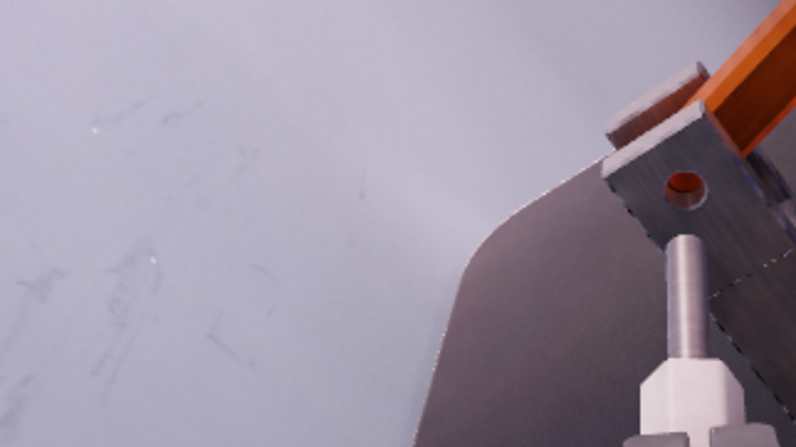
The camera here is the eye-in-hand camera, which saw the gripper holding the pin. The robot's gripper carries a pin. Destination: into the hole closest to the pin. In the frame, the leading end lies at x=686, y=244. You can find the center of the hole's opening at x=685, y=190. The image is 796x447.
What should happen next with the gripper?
Tilt the pin's back end 14.1 degrees toward the viewer, pivoting on its leading end. Then push it straight in.
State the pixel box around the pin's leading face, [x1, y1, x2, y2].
[666, 230, 706, 258]
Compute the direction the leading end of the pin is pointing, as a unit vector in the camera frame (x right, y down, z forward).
[0.04, -0.74, 0.67]
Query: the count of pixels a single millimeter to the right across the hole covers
6.1
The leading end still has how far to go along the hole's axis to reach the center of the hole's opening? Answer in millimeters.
18 mm
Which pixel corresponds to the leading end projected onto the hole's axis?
x=686, y=245
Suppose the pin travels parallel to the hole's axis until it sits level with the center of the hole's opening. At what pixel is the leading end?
x=684, y=189
